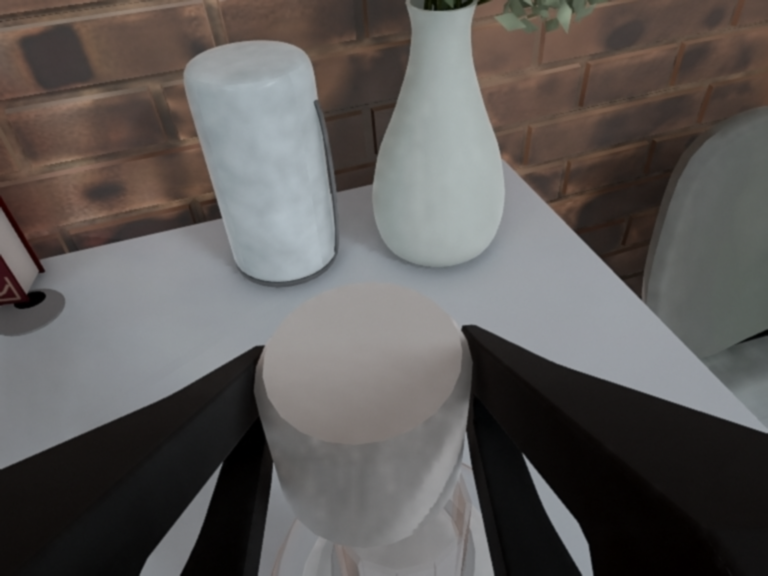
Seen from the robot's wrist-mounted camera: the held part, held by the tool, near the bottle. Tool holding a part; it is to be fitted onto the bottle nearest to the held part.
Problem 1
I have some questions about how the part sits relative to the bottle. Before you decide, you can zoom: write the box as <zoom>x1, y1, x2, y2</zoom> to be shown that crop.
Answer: <zoom>110, 186, 500, 576</zoom>
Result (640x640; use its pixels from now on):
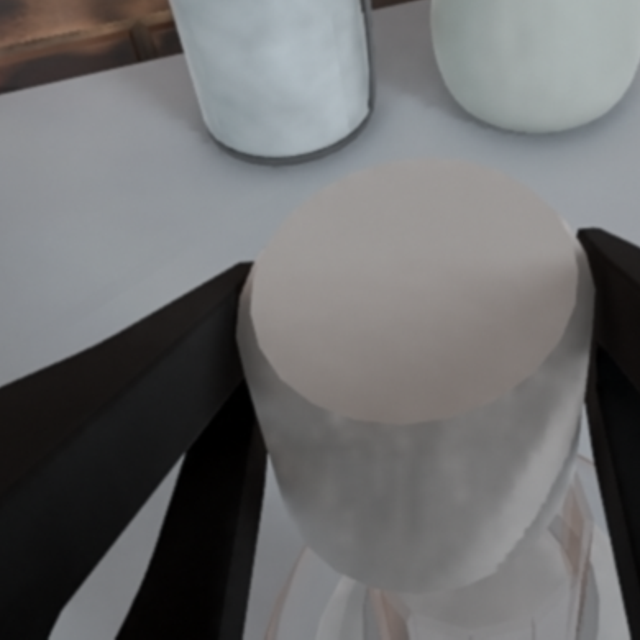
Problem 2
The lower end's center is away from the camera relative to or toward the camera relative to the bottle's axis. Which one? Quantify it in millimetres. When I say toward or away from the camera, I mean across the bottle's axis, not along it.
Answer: Toward, 0.4 mm
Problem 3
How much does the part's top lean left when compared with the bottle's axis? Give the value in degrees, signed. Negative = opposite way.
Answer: -1
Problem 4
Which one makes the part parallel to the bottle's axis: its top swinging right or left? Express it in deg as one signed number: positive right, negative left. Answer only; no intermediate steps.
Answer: -1
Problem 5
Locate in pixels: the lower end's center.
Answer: (428, 433)
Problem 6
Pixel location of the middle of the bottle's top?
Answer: (474, 517)
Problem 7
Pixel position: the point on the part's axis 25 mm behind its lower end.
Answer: (416, 302)
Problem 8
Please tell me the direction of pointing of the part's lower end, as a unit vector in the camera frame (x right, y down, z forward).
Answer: [0.03, 0.73, 0.69]
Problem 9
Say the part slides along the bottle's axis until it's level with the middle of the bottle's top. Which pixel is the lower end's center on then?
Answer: (438, 524)
